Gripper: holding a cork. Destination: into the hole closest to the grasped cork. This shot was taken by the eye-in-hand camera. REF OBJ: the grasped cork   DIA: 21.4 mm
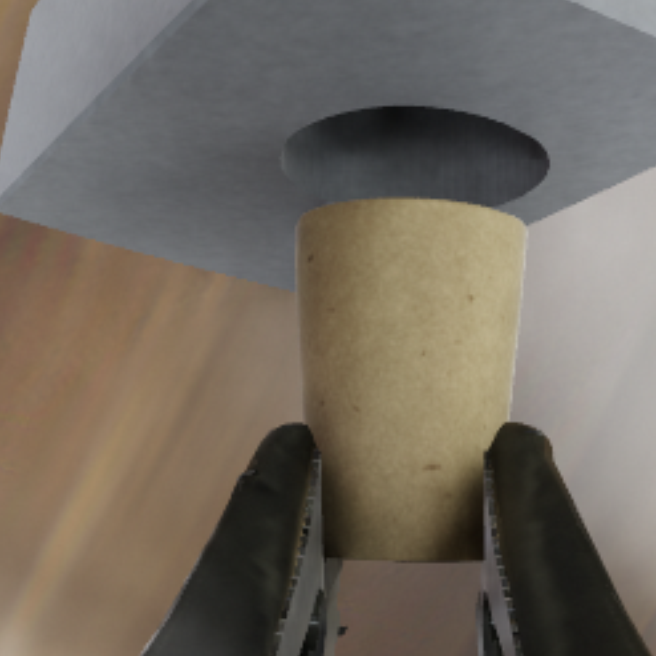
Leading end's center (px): [410, 228]
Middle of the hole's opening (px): [414, 167]
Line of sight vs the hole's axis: 66 deg
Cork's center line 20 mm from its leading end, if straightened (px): [405, 440]
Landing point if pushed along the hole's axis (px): [412, 153]

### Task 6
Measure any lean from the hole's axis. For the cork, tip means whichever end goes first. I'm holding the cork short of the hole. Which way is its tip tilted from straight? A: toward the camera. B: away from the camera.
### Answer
A

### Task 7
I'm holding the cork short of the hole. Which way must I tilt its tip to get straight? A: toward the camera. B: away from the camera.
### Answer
B

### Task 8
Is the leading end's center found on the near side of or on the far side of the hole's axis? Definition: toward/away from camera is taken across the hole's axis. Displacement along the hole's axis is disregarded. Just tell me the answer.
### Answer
Near side

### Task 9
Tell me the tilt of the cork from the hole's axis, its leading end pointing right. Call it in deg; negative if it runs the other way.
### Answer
0

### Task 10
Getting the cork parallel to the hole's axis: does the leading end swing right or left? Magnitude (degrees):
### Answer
0 deg
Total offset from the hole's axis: 3 mm
